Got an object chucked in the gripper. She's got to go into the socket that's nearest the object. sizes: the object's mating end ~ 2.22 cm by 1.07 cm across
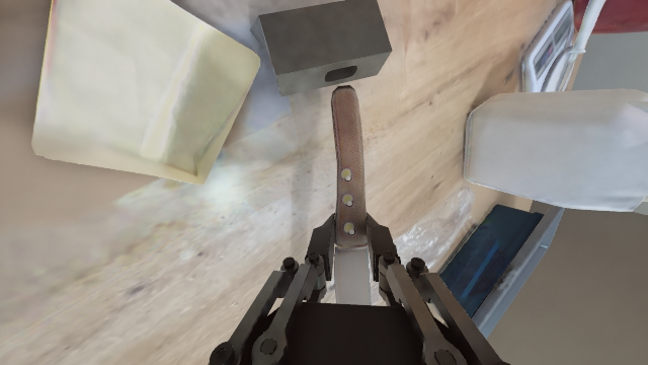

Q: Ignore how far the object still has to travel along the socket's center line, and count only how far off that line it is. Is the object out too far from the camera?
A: Yes
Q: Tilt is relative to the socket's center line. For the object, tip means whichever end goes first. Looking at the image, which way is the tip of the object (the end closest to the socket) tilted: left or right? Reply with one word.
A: right
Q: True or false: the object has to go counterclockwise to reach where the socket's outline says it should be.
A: False.
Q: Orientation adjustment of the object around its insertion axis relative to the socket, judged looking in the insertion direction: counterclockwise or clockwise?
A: clockwise
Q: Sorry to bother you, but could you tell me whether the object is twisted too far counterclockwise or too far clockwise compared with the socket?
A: Counterclockwise
